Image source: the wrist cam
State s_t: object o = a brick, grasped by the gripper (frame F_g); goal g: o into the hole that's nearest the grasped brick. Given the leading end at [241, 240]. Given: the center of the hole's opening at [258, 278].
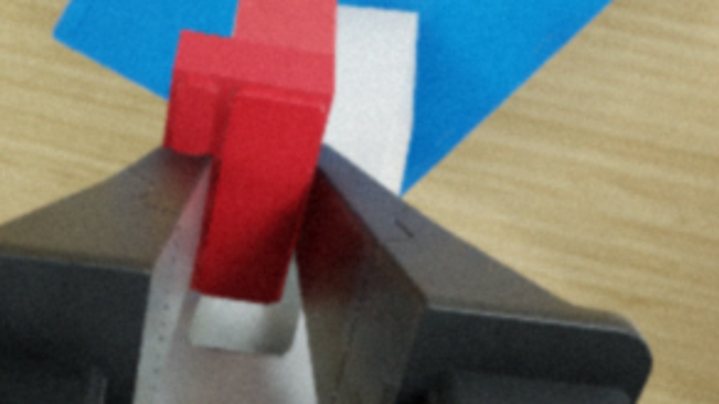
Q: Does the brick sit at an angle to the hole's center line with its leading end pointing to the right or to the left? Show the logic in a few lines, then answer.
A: Leading end at [241, 240]
30 mm back along its center line: [267, 117]
If it were straight, that would be at [229, 114]
The difference has a component of 37.4 px to the right
At about 6.06 px/mm, that's 37.4 / 6.06 = 6.2 mm
Its rear end leans asin(6.2 / 30) = 12° that way, so its leading end points to the left
Answer: Left

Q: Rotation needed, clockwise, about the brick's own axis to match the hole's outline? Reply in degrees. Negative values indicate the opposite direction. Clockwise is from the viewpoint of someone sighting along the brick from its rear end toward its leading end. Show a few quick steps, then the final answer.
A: Across its leading end, its midline runs from [198, 233] to [284, 246]
Matched to the hole, that would run from [199, 228] to [283, 251]
So it's rolled about 9° anticlockwise
Answer: 9

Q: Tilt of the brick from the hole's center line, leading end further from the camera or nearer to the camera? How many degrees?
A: Further, 1°

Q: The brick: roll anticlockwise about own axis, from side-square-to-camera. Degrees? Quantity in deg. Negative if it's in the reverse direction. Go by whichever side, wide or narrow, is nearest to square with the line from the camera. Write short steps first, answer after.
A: Across its leading end, its midline runs from [198, 233] to [284, 246]
Square to the camera, that would run from [198, 231] to [283, 249]
So it's rolled about 4° anticlockwise
Answer: 4

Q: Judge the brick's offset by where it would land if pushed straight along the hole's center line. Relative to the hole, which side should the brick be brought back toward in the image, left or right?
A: Right

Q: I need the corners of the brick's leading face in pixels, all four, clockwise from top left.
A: [207, 176], [288, 189], [279, 311], [188, 298]

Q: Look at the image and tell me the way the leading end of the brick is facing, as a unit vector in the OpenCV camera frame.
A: [-0.19, 0.74, 0.64]

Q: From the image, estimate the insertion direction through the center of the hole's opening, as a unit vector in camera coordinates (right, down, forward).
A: [0.02, 0.76, 0.65]

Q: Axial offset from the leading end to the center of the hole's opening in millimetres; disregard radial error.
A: 10.5 mm

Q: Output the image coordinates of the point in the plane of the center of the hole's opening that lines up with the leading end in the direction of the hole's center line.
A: [244, 278]
